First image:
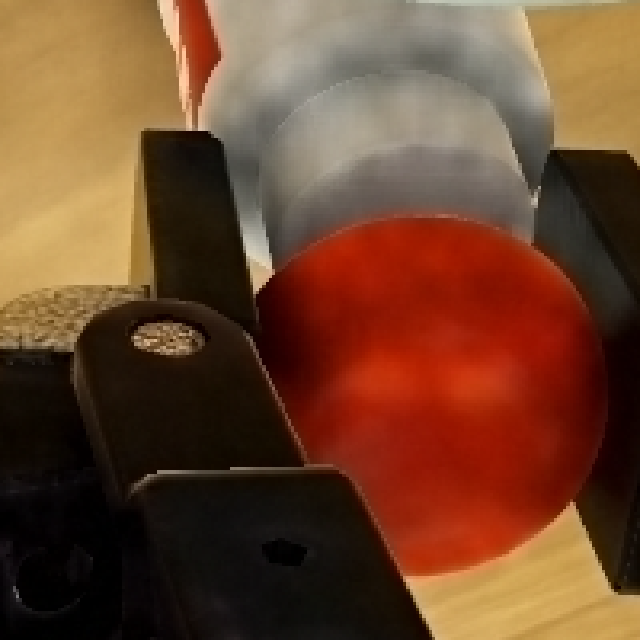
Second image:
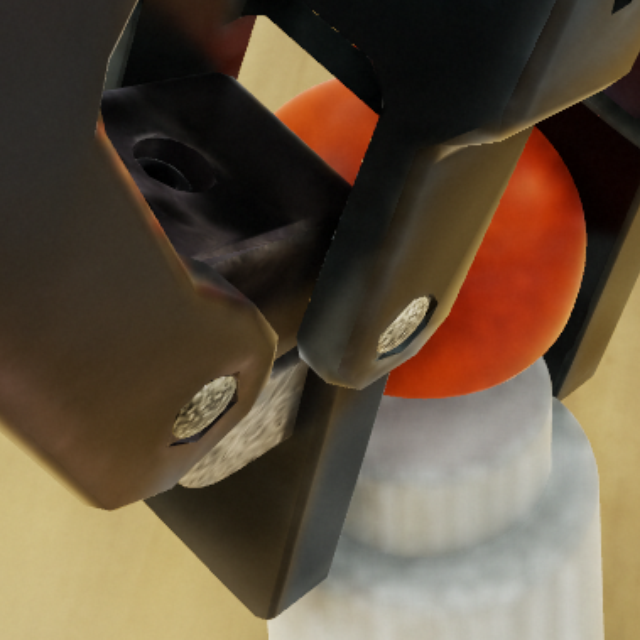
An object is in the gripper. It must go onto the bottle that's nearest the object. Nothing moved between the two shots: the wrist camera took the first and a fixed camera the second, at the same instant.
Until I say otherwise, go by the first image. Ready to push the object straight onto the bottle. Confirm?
No. Swing the object's rear end 15° to the far side, pivoting on its leading end. Shift the object 2.6 mm right and 2.9 mm to the near side. Then slide it straight on.
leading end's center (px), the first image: (407, 380)
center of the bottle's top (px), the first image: (404, 249)
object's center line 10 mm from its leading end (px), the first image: (428, 446)
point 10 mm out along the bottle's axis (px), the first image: (428, 332)
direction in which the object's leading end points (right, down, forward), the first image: [0.01, -0.45, 0.89]
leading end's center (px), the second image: (400, 255)
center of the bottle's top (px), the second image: (424, 384)
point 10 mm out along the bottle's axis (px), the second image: (420, 299)
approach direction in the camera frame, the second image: [0.01, 0.72, 0.69]
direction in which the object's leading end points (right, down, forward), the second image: [-0.22, 0.61, 0.76]
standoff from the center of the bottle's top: 11.8 mm
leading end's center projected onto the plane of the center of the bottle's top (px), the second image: (406, 355)
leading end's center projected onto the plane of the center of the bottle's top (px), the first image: (381, 281)
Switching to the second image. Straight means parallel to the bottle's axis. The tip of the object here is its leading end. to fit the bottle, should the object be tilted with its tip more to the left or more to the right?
right
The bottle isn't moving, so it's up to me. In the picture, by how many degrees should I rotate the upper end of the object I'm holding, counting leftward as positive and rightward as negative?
13°
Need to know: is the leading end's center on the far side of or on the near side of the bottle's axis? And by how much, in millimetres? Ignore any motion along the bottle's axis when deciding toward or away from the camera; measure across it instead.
far side, 3.6 mm
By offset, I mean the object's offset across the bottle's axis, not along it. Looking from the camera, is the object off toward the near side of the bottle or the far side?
Far side
